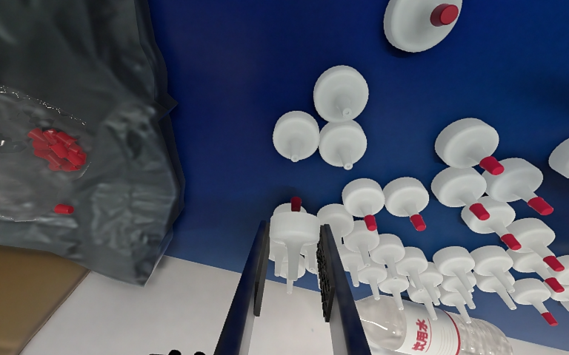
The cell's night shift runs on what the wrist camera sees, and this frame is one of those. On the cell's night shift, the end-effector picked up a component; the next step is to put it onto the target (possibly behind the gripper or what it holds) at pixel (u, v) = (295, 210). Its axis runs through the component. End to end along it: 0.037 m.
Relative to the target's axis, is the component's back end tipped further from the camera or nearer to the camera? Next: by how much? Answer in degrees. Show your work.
If it were straight, the component would be seen about 47° from end-on
It's seen about 72° from end-on
Its back end leans 72 - 47 = 25° further from the camera, so its leading end points nearer to the camera
=> 25° further
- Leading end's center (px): [295, 220]
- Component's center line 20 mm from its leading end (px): [293, 250]
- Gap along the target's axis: 9.6 mm
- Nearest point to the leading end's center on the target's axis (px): [295, 220]
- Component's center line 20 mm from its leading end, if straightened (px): [294, 244]
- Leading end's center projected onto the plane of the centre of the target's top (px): [295, 210]
